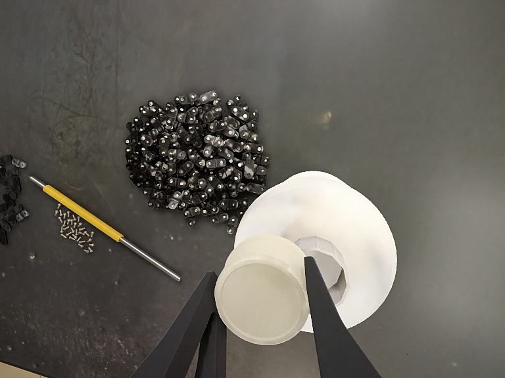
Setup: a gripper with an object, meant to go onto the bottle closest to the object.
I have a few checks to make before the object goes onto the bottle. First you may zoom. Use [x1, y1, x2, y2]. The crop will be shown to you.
[160, 138, 400, 378]
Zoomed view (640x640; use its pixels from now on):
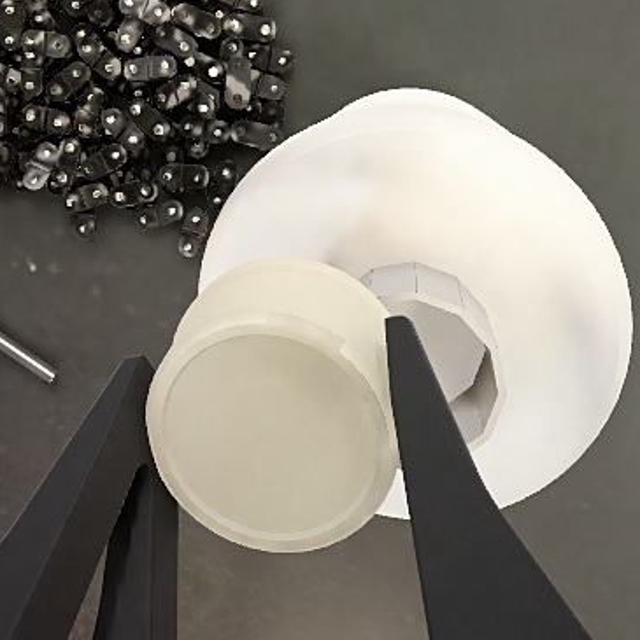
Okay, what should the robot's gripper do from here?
Move the object 21 mm right. Then push it straight on.
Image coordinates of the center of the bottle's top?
(409, 381)
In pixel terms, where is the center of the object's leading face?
(290, 365)
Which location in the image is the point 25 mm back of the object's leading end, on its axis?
(267, 438)
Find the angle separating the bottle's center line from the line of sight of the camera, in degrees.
22 deg
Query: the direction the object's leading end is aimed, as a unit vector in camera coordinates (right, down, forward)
[0.19, -0.12, 0.98]
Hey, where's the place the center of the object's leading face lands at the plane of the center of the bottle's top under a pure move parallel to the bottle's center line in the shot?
(293, 357)
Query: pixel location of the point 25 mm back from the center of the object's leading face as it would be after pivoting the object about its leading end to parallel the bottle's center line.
(265, 432)
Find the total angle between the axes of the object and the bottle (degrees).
2 deg
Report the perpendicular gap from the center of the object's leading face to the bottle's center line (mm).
21 mm
